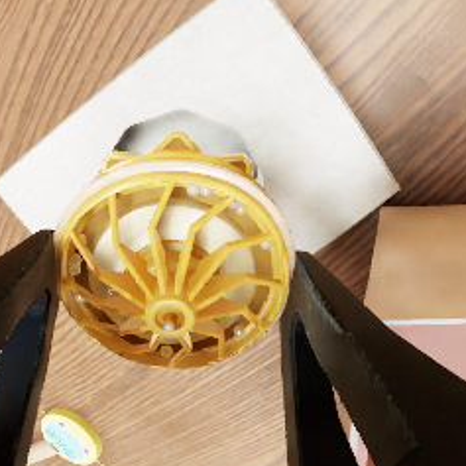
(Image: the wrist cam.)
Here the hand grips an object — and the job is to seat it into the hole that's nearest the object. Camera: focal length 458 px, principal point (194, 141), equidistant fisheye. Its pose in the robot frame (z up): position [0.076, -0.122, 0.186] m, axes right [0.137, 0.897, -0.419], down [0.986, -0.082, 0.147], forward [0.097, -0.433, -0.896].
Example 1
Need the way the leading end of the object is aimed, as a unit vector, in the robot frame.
[-0.18, -0.39, -0.90]
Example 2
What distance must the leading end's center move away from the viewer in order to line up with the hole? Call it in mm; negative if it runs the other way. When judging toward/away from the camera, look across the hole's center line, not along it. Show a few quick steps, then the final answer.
Leading end at (175, 229), hole at (180, 192)
Gap along the axis ≈ 28.6 mm
Pushed straight in, it lands at (178, 192)
Its miss has a component of 0.4 px away from the viewer
Scale that way ≈ 3.07 px/mm
Offset = 0.4 / 3.07 = 0.1 mm
Answer: -0.1
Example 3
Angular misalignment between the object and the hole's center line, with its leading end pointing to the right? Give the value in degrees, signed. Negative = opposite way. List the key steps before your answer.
Leading end at (175, 229)
30 mm back along its center line: (169, 299)
If it were straight, that would be at (170, 291)
The difference has a component of 0.9 px to the left
At about 5.27 px/mm, that's 0.9 / 5.27 = 0.2 mm
Its tail end leans asin(0.2 / 30) = 0° that way
Answer: 0
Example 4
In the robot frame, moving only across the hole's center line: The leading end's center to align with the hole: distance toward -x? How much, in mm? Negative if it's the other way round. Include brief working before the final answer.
Move to the right ≈ 0.4 mm, along [0.22, 0.88, -0.43]
Move away from the viewer ≈ -0.1 mm, along [0.97, -0.25, -0.01]
x: 0.4 × 0.22 + -0.1 × 0.97 = 0.0 mm
Answer: 0.0
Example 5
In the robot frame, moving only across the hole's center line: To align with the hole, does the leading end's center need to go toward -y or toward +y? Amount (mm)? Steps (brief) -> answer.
Move to the right ≈ 0.4 mm, along [0.22, 0.88, -0.43]
Move away from the viewer ≈ -0.1 mm, along [0.97, -0.25, -0.01]
y: 0.4 × 0.88 + -0.1 × -0.25 = 0.4 mm
Answer: +y, 0.4 mm
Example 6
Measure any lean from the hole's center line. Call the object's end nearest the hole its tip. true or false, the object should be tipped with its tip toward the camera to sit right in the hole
false
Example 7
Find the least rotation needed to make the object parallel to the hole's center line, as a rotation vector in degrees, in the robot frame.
[-1, -3, 2]
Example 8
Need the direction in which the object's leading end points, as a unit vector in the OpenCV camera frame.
[0.01, -0.28, 0.96]
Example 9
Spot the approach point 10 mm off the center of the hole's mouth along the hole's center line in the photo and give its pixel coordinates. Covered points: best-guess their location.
(179, 203)
